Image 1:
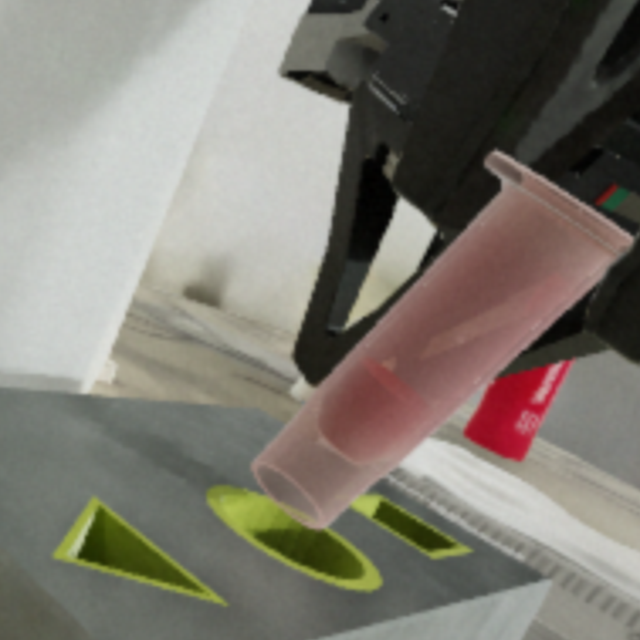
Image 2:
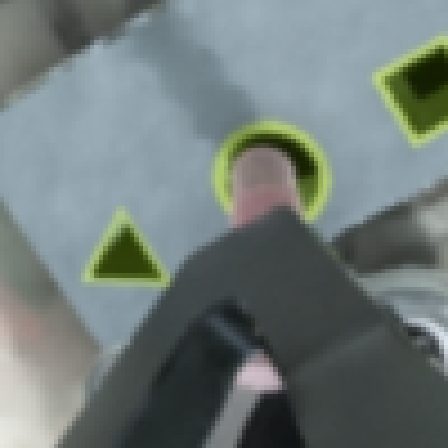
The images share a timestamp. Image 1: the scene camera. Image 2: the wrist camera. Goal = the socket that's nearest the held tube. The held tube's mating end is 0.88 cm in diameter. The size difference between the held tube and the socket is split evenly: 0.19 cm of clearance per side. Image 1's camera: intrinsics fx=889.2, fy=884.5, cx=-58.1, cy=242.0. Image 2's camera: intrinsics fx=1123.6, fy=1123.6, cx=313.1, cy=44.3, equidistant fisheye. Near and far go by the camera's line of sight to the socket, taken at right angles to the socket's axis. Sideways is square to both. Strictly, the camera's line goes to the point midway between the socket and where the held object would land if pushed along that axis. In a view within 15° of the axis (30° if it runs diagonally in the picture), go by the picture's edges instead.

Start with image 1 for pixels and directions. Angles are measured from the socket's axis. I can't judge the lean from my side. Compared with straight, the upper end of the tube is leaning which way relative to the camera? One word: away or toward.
toward

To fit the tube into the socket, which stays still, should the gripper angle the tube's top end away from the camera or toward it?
Angle the top end 5 degrees away from the camera.

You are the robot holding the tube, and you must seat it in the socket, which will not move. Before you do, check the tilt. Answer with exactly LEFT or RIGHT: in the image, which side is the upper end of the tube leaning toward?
RIGHT

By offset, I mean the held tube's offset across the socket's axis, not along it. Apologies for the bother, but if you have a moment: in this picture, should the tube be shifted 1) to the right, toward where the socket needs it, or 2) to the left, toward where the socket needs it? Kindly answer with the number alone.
1

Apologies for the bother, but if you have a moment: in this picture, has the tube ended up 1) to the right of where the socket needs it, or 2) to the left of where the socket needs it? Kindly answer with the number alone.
2

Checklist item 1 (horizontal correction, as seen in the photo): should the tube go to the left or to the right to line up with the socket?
Right

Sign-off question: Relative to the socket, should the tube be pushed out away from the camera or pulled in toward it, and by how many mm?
In toward the camera, 1.0 mm

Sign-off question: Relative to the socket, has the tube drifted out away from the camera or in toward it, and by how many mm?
Out away from the camera, 1.0 mm
